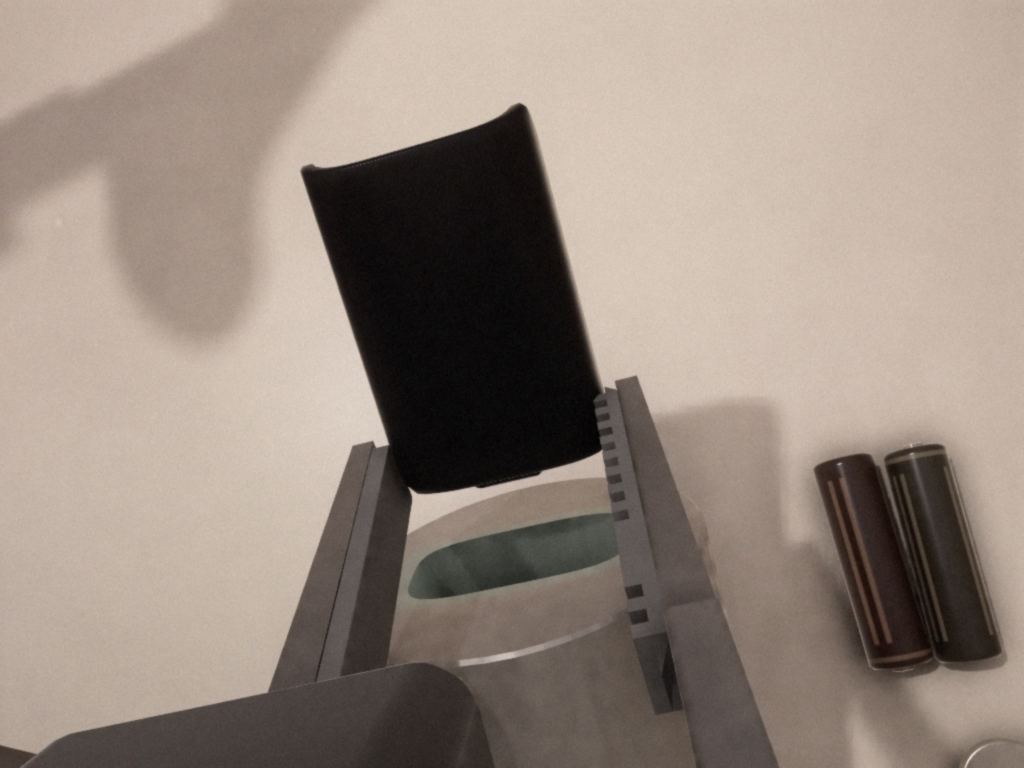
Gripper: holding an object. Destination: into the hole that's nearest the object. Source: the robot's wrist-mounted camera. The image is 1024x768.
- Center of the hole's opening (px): x=517, y=554
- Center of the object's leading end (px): x=512, y=468
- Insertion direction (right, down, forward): [0.26, 0.94, 0.23]
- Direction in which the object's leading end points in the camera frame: [0.27, 0.93, 0.24]
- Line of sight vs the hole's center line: 66°
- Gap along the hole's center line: 16 mm
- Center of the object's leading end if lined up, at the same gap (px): x=493, y=469
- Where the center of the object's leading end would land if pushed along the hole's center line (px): x=537, y=554
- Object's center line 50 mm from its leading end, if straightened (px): x=428, y=173

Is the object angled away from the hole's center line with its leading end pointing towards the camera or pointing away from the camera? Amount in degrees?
0°

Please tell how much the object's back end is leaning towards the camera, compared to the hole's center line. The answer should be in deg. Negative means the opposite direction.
0

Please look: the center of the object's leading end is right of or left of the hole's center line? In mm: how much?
Right, 3 mm

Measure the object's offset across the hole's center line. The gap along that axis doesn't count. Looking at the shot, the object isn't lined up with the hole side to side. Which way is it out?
Right

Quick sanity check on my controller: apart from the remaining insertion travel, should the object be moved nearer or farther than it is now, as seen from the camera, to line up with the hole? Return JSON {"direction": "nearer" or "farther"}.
{"direction": "farther"}

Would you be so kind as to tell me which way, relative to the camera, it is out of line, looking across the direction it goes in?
Toward the camera
